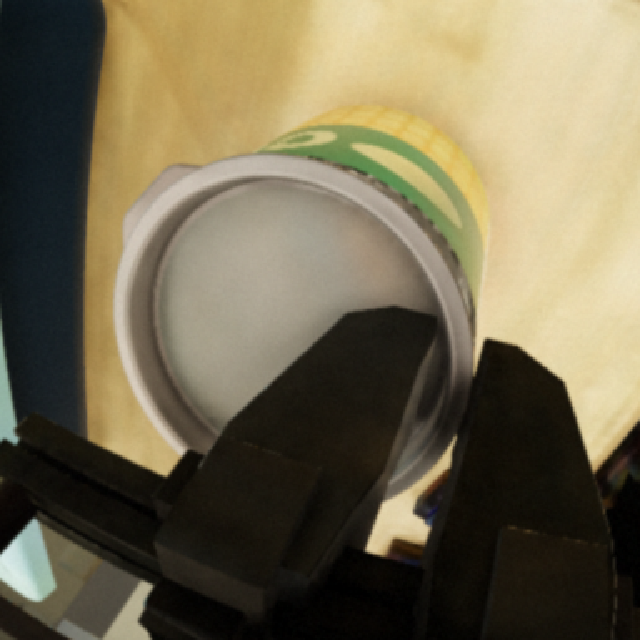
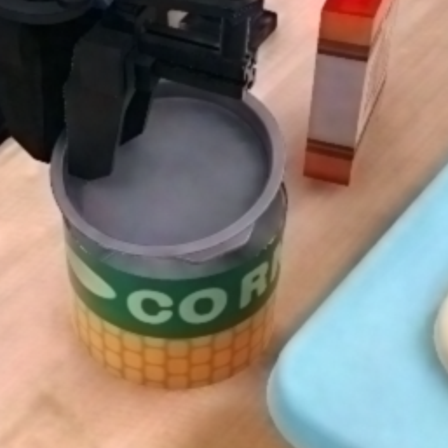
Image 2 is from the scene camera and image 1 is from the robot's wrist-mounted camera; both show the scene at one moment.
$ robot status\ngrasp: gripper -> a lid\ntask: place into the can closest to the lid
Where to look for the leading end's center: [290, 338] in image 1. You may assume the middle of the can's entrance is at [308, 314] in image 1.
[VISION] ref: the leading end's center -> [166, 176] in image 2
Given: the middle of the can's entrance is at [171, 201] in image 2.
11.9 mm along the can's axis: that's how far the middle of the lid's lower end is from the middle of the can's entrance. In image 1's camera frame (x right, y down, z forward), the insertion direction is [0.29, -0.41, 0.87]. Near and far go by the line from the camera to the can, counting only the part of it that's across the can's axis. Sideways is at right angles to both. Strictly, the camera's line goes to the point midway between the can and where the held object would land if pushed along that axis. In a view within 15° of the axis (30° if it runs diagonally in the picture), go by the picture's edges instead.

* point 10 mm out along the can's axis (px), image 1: [290, 342]
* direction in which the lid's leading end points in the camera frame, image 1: [0.29, -0.23, 0.93]
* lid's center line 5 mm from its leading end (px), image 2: [164, 166]
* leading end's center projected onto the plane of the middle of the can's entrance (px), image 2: [166, 206]
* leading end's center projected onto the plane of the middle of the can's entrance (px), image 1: [313, 305]
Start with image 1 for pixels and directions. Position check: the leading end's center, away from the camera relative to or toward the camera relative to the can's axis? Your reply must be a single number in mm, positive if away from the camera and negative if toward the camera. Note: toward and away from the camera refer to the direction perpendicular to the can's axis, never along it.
-2.5
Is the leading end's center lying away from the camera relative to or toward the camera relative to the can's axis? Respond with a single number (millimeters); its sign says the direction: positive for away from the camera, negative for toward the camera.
-2.5
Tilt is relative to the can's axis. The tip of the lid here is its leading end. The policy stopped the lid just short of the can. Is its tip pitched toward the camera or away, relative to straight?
Its tip is pitched away from the camera.
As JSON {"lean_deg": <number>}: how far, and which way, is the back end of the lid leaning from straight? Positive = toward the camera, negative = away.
{"lean_deg": 10}
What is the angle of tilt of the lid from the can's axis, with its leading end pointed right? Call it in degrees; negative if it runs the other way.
5
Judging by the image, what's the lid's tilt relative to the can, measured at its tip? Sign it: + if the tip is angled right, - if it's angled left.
5°
